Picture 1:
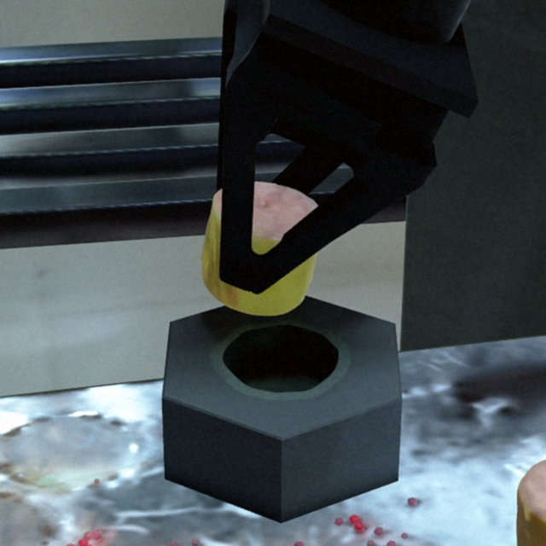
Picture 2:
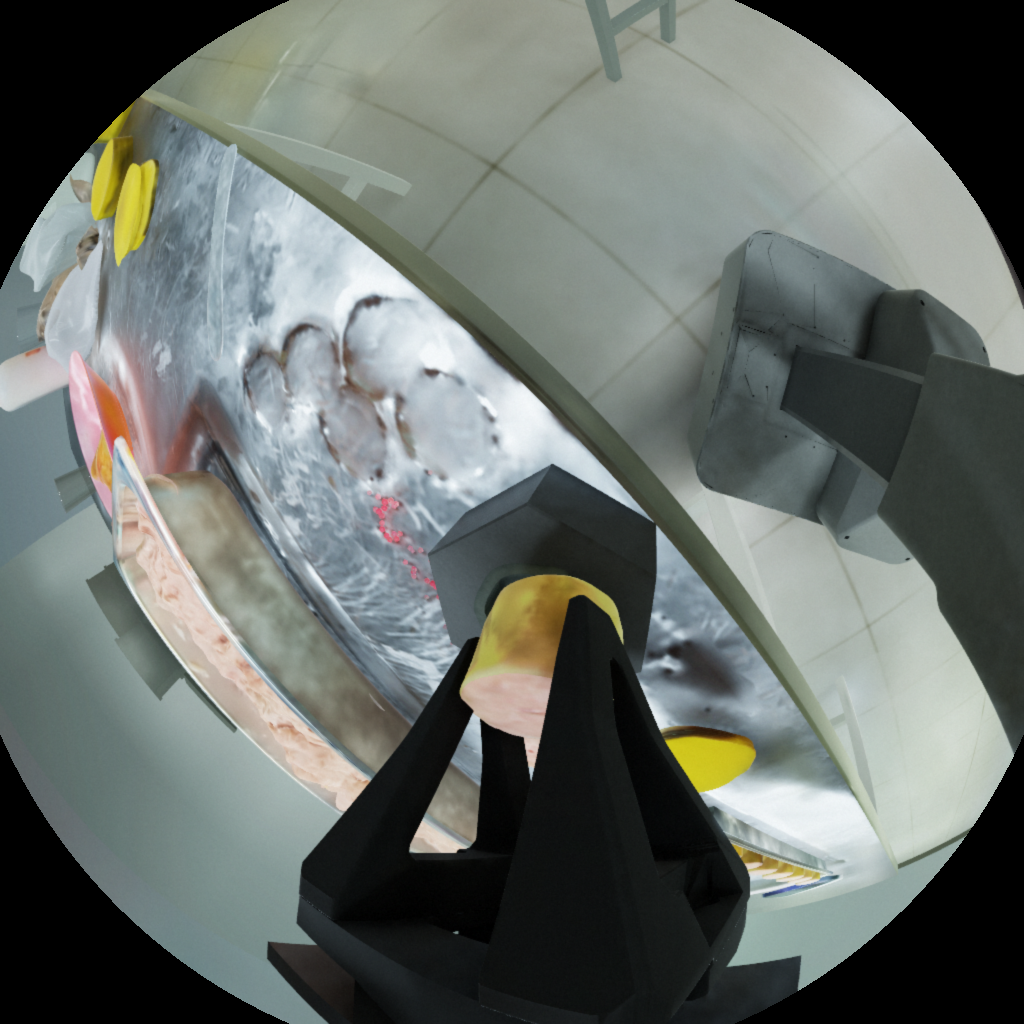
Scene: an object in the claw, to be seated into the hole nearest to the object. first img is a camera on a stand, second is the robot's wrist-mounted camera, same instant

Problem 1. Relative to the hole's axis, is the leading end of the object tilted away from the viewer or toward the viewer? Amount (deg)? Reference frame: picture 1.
1 deg toward
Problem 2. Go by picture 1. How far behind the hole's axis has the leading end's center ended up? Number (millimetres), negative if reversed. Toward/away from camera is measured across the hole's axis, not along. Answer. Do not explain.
+18
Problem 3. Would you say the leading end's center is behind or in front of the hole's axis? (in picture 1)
Behind
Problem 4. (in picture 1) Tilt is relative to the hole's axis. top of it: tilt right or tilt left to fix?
left
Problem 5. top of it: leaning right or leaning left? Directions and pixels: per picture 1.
right
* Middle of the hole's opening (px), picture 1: (282, 358)
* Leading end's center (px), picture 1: (253, 291)
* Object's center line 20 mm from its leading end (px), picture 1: (263, 239)
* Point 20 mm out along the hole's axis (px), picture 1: (282, 307)
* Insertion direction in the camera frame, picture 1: [0.00, 0.85, 0.52]
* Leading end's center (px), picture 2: (556, 612)
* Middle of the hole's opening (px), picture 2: (536, 619)
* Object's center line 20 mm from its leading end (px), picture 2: (546, 672)
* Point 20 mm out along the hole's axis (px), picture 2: (519, 661)
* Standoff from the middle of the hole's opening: 15 mm
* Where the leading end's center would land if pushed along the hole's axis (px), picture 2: (566, 582)
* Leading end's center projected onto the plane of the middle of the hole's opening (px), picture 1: (253, 327)
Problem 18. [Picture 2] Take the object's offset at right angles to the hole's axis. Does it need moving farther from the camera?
Yes.
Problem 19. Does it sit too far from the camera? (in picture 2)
No.
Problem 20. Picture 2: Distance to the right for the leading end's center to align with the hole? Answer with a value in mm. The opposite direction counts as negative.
-5
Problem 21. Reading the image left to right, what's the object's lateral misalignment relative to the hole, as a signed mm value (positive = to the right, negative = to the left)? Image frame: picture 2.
+5 mm
